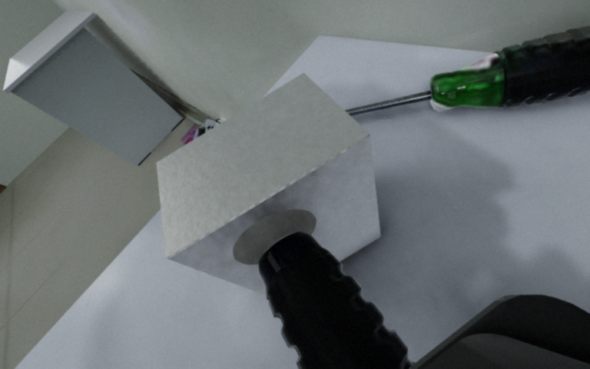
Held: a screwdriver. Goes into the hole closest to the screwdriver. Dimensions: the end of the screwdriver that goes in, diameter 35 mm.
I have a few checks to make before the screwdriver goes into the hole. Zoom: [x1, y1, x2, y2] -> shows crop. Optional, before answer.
[180, 139, 410, 369]
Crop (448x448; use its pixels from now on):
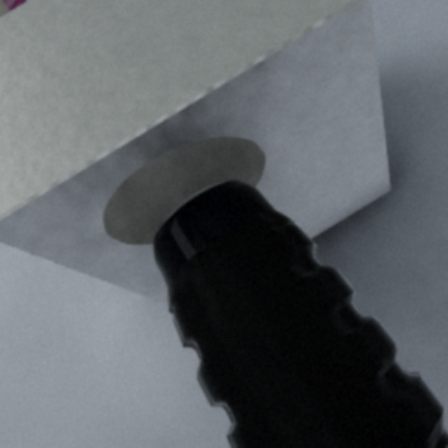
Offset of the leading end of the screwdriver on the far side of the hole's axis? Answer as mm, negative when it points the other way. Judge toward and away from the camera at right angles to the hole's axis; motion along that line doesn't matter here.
3.5
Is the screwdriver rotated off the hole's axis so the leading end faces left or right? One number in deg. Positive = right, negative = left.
-8
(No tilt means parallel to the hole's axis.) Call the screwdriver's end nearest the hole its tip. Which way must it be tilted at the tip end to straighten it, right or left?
right
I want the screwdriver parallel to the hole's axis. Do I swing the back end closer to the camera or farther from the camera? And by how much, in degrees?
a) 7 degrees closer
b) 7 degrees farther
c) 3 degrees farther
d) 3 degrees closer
a
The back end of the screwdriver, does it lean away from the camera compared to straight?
Yes
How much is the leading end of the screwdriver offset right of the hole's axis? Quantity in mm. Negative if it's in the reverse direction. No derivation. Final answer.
0.3
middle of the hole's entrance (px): (188, 195)
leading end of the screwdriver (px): (195, 205)
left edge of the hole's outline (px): (107, 234)
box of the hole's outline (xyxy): [103, 137, 265, 244]
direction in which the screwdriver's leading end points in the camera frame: [-0.55, -0.68, 0.48]
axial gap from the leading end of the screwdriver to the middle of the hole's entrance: 1.3 mm
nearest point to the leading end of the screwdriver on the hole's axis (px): (191, 199)
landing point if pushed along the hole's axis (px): (193, 201)
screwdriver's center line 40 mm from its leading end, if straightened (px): (278, 392)
